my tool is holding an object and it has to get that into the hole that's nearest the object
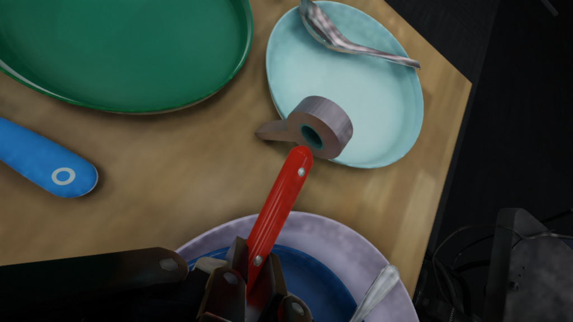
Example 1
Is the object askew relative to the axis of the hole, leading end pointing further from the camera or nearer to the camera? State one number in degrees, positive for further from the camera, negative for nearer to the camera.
-6
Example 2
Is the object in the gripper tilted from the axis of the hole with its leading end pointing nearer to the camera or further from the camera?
Nearer
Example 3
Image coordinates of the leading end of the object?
[307, 147]
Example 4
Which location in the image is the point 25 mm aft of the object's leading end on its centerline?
[288, 183]
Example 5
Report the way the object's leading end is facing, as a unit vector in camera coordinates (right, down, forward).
[0.45, -0.85, 0.28]
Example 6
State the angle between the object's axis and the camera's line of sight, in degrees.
68
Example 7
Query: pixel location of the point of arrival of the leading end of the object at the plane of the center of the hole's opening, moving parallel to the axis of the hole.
[313, 138]
